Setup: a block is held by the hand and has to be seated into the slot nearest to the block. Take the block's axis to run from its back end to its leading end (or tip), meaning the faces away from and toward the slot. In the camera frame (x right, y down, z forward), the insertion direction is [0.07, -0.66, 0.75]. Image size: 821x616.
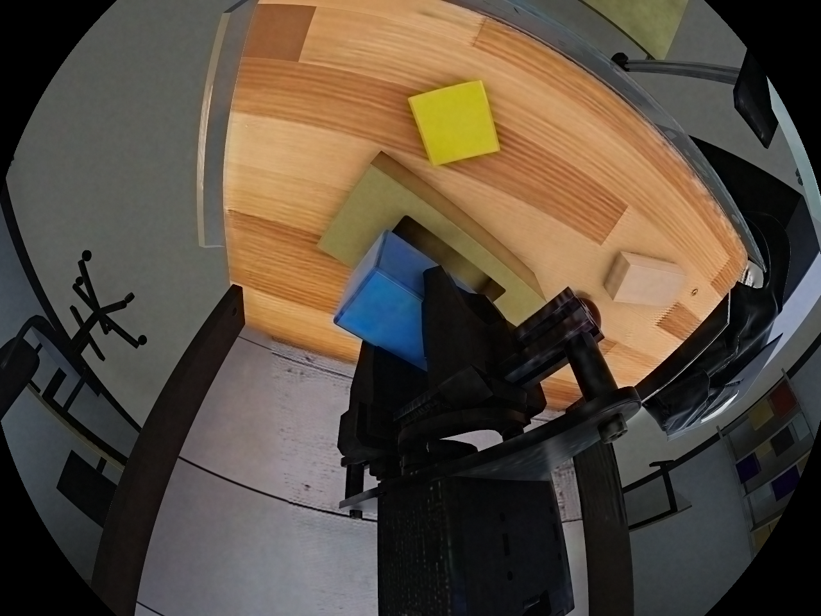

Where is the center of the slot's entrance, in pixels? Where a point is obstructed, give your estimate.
x=439, y=276
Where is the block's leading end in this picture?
x=426, y=293
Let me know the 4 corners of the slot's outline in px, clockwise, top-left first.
x=405, y=214, x=507, y=290, x=464, y=324, x=366, y=262
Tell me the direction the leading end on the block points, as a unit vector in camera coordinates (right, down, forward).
[0.06, -0.63, 0.77]
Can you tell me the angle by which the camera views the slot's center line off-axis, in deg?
35 degrees
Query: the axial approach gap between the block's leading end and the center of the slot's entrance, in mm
19.8 mm
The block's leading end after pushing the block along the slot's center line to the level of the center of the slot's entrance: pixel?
x=427, y=267
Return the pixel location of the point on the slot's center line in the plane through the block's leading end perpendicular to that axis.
x=440, y=302
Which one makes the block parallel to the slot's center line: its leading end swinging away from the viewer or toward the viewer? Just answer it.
Toward
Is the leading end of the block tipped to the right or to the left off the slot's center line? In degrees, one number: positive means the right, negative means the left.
-1
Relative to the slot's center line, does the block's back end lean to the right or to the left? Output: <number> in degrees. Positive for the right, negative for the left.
1
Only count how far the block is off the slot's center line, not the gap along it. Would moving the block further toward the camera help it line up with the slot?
No
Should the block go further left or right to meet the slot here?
right
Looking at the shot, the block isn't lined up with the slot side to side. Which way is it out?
Left
